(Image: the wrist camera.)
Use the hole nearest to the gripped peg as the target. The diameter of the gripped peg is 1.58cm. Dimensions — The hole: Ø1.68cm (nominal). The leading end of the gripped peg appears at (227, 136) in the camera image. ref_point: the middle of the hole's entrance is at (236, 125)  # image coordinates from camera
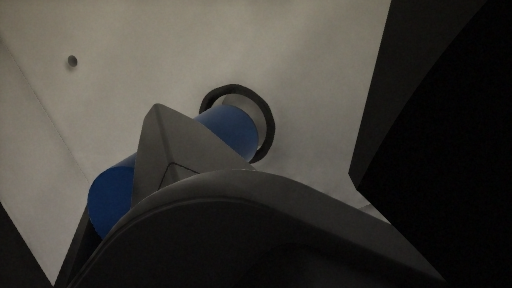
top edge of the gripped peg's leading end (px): (227, 104)
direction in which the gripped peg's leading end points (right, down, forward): [0.29, -0.27, 0.92]

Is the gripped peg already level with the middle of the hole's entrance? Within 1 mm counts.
no
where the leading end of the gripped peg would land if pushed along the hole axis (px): (248, 121)

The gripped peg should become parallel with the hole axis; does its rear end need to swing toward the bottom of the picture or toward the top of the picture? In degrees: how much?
3° down

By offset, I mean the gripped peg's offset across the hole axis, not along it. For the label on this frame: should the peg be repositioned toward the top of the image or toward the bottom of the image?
Bottom

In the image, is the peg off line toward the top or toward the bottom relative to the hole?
Toward the top

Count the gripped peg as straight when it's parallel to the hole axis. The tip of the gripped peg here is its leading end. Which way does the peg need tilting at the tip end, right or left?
Right
